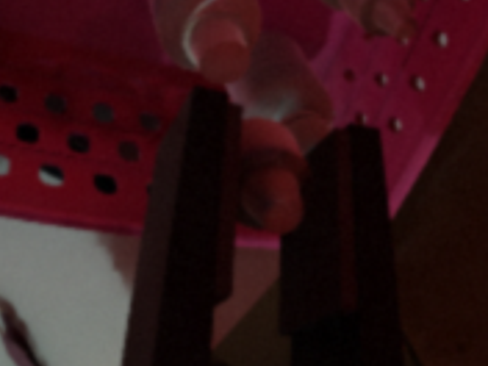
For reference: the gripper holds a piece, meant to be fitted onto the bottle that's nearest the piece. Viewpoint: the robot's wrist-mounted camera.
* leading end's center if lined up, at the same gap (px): (260, 147)

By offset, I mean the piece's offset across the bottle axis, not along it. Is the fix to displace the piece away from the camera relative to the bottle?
No

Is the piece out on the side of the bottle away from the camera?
Yes
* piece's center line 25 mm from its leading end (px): (282, 216)
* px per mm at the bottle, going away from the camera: 3.3
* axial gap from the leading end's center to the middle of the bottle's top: 34.2 mm
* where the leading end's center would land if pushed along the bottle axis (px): (218, 74)
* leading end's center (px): (252, 159)
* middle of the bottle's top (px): (225, 63)

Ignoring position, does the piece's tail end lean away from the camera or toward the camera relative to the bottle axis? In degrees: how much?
toward, 15.8°

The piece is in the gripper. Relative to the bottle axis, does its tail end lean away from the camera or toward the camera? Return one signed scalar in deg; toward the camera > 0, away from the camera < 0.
+15.8
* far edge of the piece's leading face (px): (268, 196)
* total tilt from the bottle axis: 16.0°
